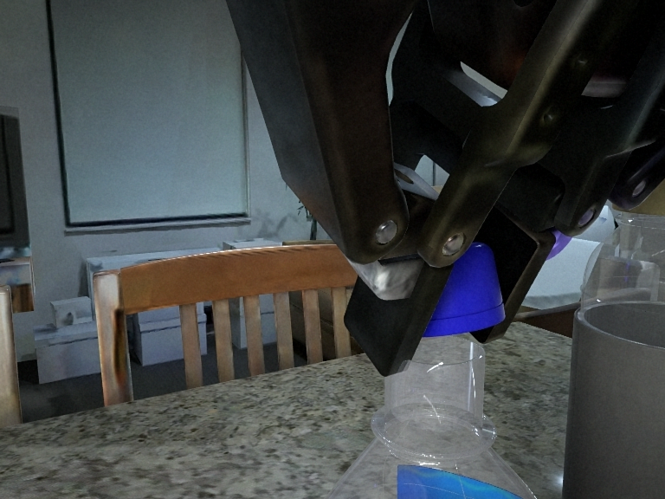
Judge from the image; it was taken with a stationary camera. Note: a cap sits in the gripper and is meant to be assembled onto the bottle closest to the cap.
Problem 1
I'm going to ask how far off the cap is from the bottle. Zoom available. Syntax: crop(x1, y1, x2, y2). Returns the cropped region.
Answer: crop(340, 220, 580, 460)
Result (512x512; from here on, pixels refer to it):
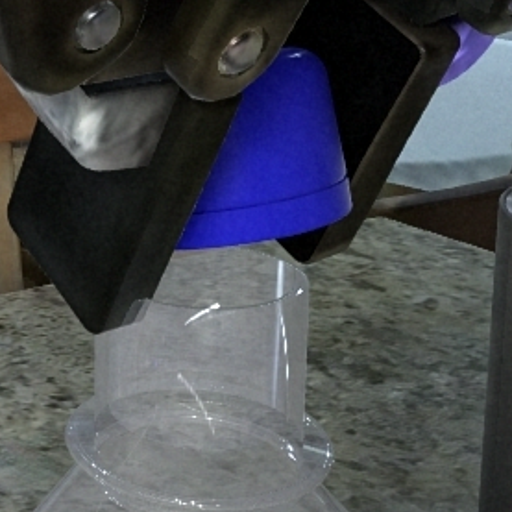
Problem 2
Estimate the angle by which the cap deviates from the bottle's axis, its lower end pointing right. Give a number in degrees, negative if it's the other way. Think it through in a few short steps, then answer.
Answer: Lower end at (226, 222)
10 mm back along its center line: (213, 141)
If it were straight, that would be at (228, 142)
The difference has a component of 14.8 px left
At about 8.38 px/mm, that's 14.8 / 8.38 = 1.8 mm
Its top leans asin(1.8 / 10) = 10° that way, so its lower end points right
=> 10
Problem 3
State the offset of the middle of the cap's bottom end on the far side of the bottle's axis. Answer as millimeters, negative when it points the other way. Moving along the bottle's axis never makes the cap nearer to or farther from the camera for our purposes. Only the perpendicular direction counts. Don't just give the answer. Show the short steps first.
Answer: Lower end at (226, 222), bottle at (200, 274)
Gap along the axis ≈ 5.4 mm
Pushed straight on, it lands at (224, 264)
Its miss has a component of 11.5 px to the far side
Scale that way ≈ 2.72 px/mm
Offset = 11.5 / 2.72 = 4.2 mm
=> 4.2
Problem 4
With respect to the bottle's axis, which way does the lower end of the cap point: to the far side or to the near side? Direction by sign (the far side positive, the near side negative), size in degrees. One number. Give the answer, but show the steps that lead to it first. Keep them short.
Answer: If it were straight, the cap would be seen about 73° from end-on
It's seen about 79° from end-on
Its top leans 79 - 73 = 6° to the far side, so its lower end points to the near side
=> -6
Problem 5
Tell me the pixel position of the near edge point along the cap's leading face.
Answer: (224, 247)
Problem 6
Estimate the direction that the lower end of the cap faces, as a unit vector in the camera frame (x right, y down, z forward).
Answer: [0.16, 0.99, 0.02]
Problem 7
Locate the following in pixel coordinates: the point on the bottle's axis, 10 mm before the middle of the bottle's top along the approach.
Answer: (202, 194)
